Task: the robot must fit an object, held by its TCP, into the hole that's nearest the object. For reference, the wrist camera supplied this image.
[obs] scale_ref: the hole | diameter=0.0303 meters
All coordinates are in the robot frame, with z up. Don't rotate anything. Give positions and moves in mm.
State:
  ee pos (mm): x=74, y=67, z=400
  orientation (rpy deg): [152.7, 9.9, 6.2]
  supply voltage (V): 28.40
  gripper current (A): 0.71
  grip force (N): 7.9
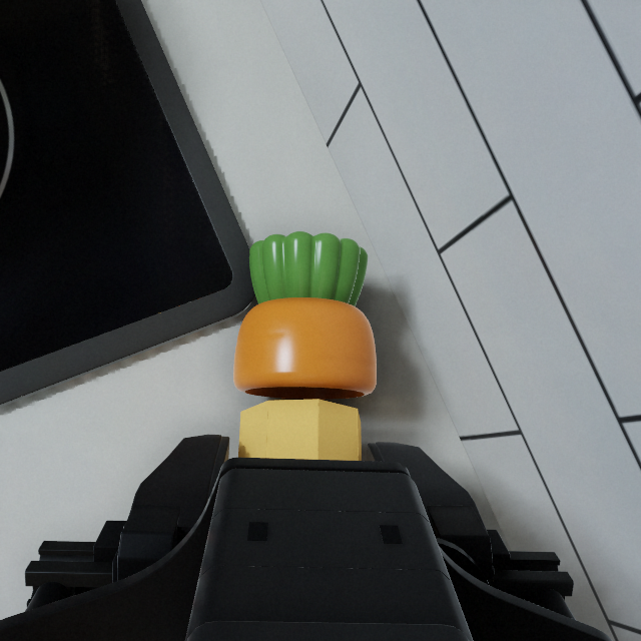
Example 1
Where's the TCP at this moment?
x=74, y=67, z=400

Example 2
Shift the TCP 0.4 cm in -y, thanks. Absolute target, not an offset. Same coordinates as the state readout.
x=74, y=63, z=400
